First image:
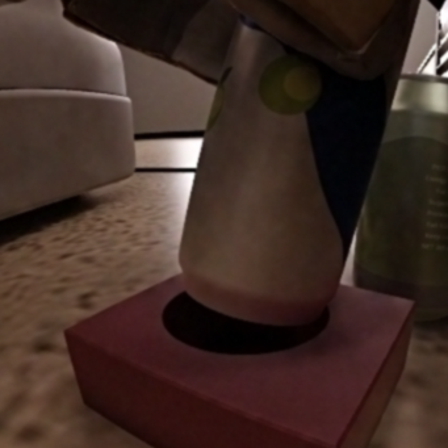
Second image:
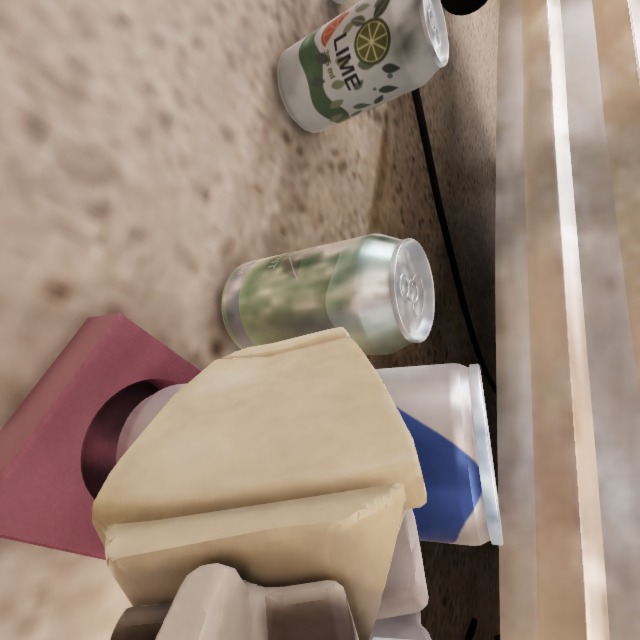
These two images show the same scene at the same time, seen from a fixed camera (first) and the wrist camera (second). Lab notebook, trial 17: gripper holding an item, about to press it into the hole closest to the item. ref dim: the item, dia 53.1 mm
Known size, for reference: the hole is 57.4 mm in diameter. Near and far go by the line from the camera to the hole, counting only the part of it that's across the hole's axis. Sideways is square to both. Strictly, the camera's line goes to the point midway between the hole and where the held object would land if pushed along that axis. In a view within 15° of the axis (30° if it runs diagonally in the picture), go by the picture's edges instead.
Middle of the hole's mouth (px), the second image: (151, 443)
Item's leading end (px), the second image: (162, 445)
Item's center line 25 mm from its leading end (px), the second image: (207, 446)
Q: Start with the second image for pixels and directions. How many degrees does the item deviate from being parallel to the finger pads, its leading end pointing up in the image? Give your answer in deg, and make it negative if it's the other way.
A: 0
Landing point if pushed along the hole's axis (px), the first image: (252, 310)
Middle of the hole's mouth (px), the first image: (245, 309)
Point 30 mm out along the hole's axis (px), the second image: (191, 453)
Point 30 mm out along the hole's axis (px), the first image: (245, 223)
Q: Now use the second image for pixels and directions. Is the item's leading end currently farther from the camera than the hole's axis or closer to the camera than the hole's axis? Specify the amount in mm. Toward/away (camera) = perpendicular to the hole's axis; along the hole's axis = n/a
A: 2.4 mm farther
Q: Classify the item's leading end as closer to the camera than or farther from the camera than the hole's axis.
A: Farther
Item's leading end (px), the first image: (252, 295)
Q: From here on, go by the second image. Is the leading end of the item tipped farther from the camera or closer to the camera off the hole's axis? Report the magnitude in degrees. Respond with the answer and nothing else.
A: 10° closer
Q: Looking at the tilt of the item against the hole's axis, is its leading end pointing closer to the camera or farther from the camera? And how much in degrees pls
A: 10° closer
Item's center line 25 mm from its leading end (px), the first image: (270, 223)
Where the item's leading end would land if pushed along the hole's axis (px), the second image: (156, 444)
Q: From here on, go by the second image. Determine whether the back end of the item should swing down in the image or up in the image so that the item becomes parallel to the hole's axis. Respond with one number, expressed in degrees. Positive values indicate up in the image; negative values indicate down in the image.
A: -9
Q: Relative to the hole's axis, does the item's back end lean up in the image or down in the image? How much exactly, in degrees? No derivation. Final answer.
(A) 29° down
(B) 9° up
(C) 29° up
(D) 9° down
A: B
